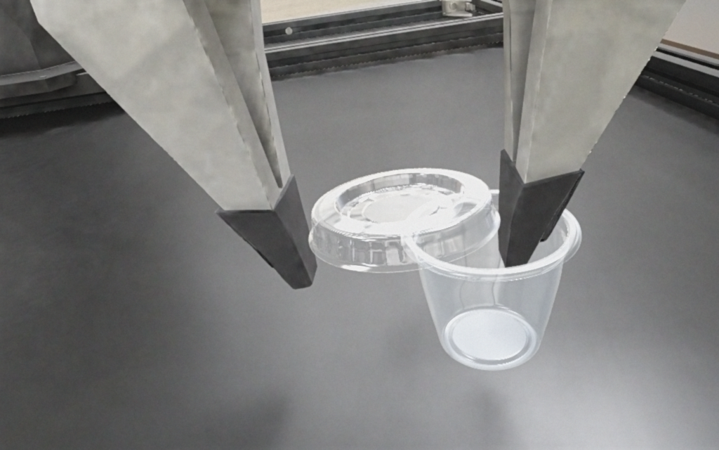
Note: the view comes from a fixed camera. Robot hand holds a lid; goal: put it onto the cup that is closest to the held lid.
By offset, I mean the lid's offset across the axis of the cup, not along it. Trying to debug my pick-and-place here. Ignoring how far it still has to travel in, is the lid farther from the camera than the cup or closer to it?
Closer

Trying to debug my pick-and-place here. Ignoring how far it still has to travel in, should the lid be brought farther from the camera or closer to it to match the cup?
Farther

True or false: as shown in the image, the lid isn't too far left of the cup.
False

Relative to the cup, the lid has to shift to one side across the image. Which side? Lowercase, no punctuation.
right

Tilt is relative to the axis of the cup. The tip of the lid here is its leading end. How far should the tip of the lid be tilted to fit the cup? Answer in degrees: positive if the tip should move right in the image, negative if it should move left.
-2°

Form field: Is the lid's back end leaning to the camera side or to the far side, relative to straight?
The back end leans 4° to the far side.

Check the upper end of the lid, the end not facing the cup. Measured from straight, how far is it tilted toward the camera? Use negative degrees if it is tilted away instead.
-4°
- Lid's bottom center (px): (402, 225)
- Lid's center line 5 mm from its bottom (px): (400, 206)
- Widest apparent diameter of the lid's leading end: 192 px
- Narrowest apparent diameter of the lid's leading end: 80 px
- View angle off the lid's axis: 66 deg
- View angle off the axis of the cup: 61 deg
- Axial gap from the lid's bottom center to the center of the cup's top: 2.8 mm
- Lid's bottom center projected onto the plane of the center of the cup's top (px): (403, 235)
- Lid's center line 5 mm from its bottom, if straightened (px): (400, 207)
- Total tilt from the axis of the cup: 5 deg
